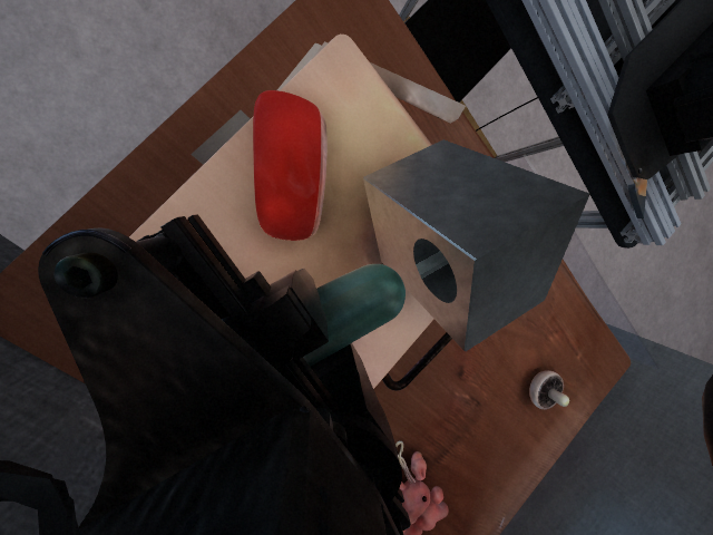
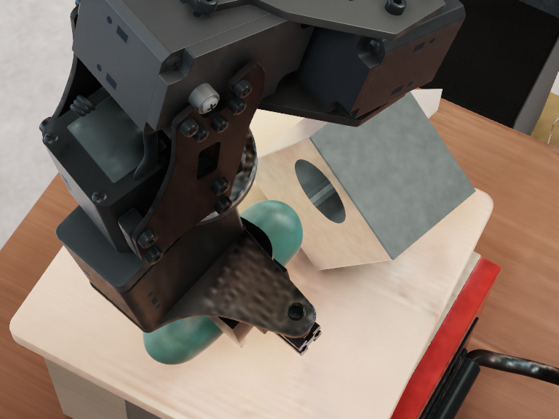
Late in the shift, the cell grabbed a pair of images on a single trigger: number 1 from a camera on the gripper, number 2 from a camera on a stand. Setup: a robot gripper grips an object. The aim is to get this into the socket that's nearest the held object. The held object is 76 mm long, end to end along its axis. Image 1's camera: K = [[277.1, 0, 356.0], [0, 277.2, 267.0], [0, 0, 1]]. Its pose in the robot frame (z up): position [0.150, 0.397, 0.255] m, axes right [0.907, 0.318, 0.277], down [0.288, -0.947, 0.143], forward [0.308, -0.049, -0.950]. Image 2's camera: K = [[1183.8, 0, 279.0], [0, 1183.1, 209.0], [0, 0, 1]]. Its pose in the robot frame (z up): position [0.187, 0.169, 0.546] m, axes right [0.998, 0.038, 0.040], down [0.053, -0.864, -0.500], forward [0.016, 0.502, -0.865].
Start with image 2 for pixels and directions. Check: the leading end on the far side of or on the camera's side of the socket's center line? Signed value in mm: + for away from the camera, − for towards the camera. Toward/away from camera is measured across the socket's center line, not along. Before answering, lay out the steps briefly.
Image 2: leading end at [292, 209], socket at [319, 191]
Image 1: leading end at [401, 279], socket at [433, 271]
Let g be the gap along the axis, d the offset away from image 2's camera, and s the offset downward in image 2
s ≈ -1.1 mm
In image 2 it looks 12.2 mm out along the axis: 0.92 g + 0.4 d = 12.2
In image 1 it looks -3.4 mm across the axis (down is positive): -0.7 d + 0.71 s = -3.4
Solving: g = 11.6 mm, d = 3.7 mm
Answer: 3.7

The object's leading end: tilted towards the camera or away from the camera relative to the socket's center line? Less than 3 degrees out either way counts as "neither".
Towards

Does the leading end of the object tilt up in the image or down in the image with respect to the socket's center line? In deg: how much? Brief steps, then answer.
Leading end at [292, 209]
50 mm back along its center line: [200, 304]
If it were straight, that would be at [191, 288]
The difference has a component of 18.8 px down in the image
At about 2.74 px/mm, that's 18.8 / 2.74 = 6.9 mm
Its back end leans asin(6.9 / 50) = 8° that way, so its leading end points up in the image
Answer: Up, 8 degrees
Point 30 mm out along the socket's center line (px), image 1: [365, 310]
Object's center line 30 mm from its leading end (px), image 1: [333, 316]
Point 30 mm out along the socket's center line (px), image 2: [260, 237]
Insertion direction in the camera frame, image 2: [0.74, -0.57, 0.36]
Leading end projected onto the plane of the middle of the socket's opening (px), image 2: [315, 191]
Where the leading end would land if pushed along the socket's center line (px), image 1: [427, 265]
